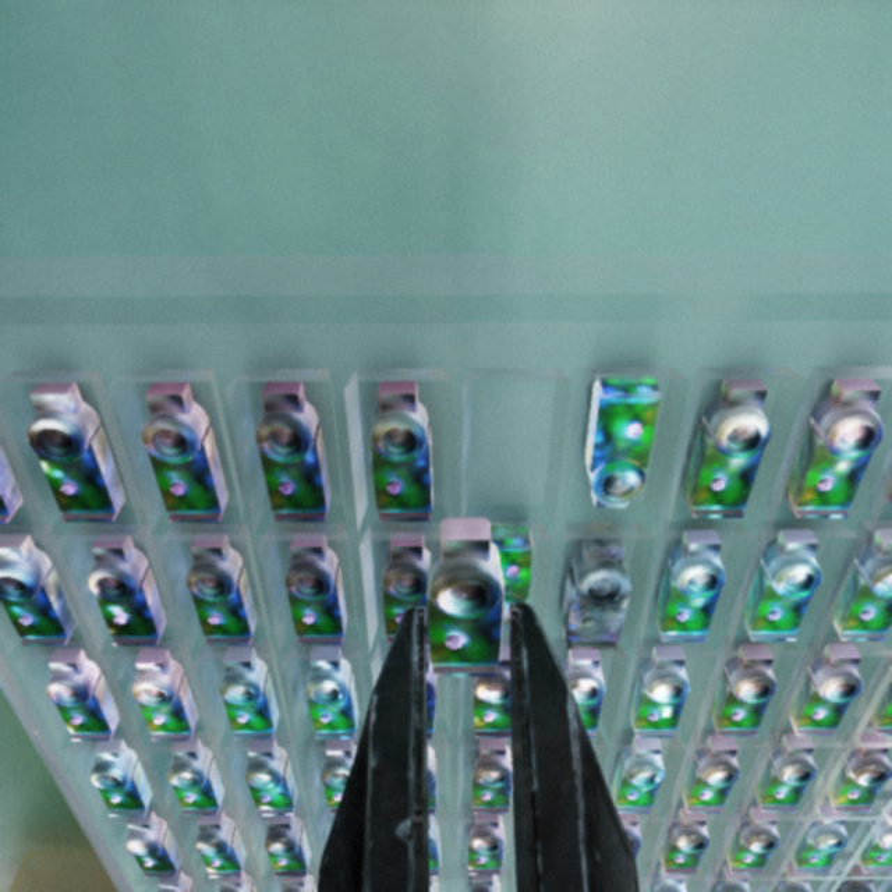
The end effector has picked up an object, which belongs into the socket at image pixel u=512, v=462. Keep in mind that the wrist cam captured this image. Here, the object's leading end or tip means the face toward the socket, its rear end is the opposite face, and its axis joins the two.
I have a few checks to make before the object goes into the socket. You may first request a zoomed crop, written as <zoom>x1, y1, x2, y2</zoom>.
<zoom>210, 230, 650, 670</zoom>
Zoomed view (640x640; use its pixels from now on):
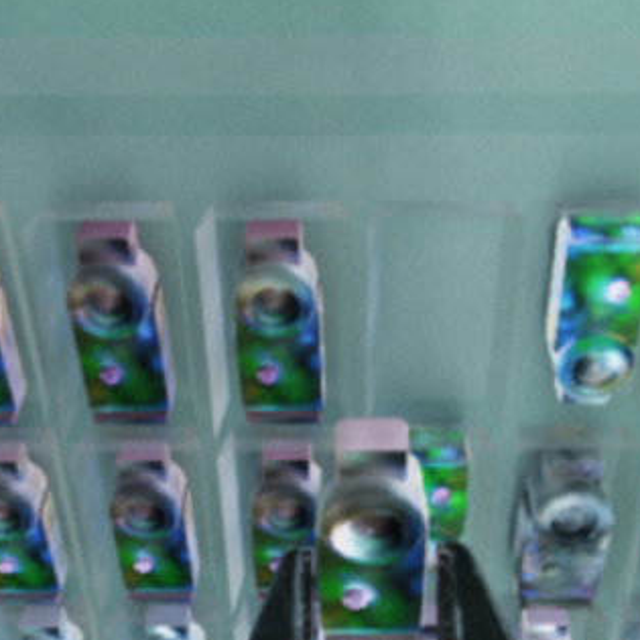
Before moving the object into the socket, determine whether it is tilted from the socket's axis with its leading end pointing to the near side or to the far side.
Near side
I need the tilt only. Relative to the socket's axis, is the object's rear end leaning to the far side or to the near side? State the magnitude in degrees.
Far side, 2°
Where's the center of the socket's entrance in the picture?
(439,337)
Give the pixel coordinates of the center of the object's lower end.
(370,512)
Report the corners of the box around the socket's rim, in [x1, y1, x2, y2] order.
[365, 218, 526, 439]
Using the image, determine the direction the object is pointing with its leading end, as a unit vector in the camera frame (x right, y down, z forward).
[-0.01, -0.62, 0.79]
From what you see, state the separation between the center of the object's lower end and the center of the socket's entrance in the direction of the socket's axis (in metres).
0.035 m
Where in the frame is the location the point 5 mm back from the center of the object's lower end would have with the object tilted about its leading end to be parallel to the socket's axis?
(371,544)
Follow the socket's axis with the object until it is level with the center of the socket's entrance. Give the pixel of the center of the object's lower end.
(364,338)
